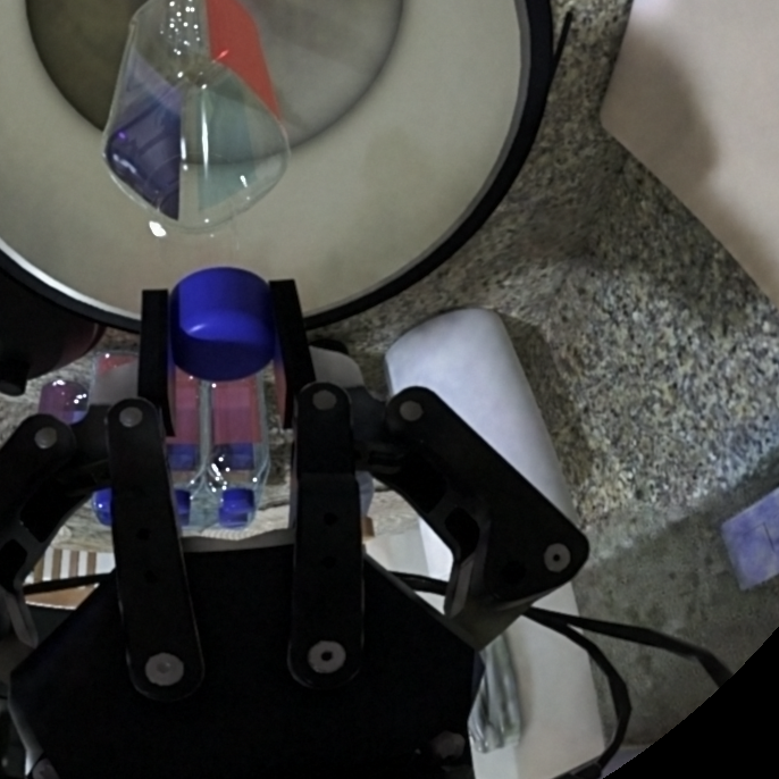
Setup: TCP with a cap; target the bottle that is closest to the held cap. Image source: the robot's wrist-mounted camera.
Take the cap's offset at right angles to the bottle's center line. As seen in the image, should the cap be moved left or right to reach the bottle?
Left

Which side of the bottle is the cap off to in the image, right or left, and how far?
Right, 6.3 mm

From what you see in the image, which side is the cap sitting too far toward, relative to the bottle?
The right

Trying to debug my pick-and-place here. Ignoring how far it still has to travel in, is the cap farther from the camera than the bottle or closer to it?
Farther

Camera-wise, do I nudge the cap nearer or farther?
nearer

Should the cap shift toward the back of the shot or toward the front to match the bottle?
Toward the front

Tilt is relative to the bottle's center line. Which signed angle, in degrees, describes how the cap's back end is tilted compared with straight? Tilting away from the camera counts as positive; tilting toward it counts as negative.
-5.6°

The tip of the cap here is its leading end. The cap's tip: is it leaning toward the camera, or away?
away
